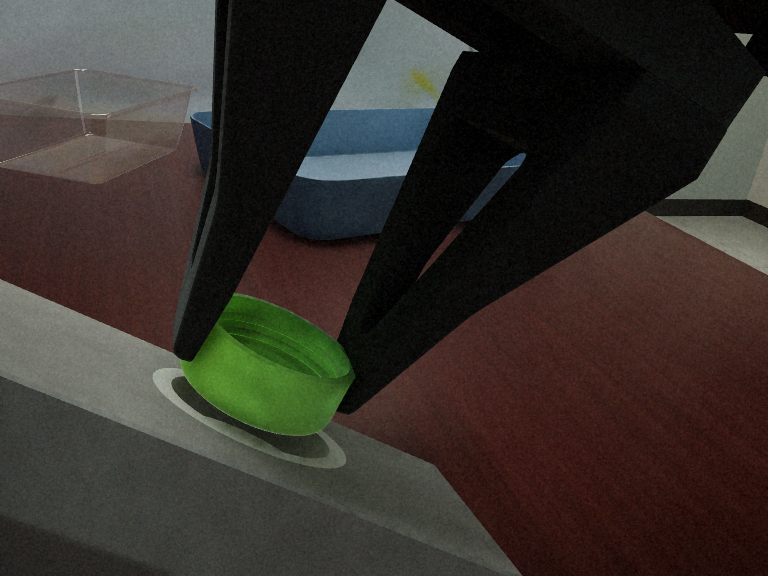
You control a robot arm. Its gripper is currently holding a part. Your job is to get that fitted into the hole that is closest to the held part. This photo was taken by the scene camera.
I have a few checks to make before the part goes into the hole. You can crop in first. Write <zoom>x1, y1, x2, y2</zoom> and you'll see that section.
<zoom>90, 200, 440, 550</zoom>
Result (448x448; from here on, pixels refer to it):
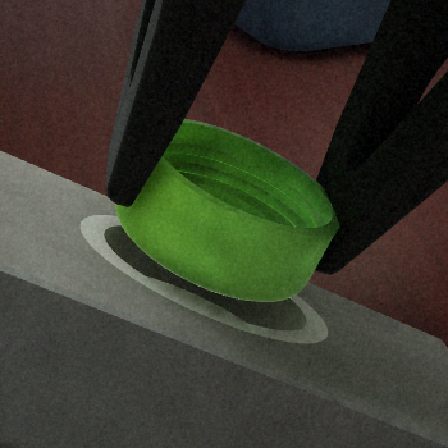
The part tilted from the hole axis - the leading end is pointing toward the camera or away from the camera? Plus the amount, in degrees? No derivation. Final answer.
12 degrees away
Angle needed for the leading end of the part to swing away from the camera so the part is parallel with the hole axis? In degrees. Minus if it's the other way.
-12
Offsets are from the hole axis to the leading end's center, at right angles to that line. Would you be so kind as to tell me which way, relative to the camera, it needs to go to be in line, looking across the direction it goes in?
Toward the camera
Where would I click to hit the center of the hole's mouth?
[207, 275]
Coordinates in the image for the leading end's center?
[209, 244]
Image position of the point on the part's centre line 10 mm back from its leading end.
[239, 188]
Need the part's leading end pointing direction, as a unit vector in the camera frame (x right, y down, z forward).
[-0.47, 0.85, 0.23]
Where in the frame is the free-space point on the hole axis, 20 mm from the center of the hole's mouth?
[267, 154]
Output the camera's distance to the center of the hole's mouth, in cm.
13.9 cm
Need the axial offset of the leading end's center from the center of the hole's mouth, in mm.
4
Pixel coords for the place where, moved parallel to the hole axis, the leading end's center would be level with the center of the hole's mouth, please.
[197, 268]
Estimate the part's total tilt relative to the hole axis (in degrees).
13
